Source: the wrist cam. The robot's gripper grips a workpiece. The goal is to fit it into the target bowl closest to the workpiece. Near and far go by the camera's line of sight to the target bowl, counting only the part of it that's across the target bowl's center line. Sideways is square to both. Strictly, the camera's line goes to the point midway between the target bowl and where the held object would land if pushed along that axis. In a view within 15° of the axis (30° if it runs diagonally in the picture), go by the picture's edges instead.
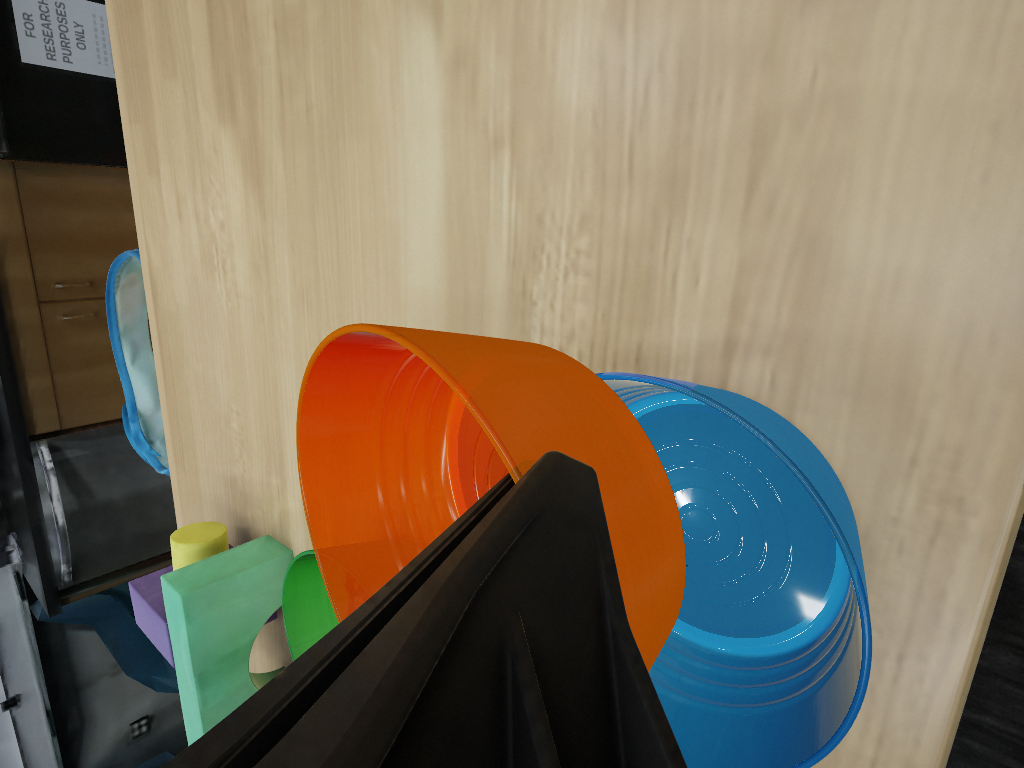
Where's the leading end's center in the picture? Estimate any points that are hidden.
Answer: (545, 503)
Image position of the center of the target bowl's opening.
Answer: (631, 578)
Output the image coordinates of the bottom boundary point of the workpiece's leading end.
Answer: (638, 661)
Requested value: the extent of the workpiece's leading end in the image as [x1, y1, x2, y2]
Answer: [449, 341, 688, 663]
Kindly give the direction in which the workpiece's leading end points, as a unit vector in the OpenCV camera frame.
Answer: [0.75, -0.22, 0.62]
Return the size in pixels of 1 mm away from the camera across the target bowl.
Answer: 2.6
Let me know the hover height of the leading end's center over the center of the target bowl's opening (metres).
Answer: 0.010 m
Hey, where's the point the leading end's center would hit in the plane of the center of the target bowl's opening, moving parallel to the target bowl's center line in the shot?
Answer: (566, 492)
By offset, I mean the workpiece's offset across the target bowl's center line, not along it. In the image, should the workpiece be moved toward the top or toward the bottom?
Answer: Bottom
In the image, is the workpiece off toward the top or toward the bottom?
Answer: Top
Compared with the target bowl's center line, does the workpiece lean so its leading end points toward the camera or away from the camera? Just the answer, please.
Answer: Toward
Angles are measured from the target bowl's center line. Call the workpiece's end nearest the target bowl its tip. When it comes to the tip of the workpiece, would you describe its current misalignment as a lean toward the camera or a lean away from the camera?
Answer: Toward
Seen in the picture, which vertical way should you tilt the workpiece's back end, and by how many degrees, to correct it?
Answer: Down, 3°
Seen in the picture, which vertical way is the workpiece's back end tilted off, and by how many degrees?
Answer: Up, 3°
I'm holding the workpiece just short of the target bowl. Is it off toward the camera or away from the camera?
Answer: It's off away from the camera.
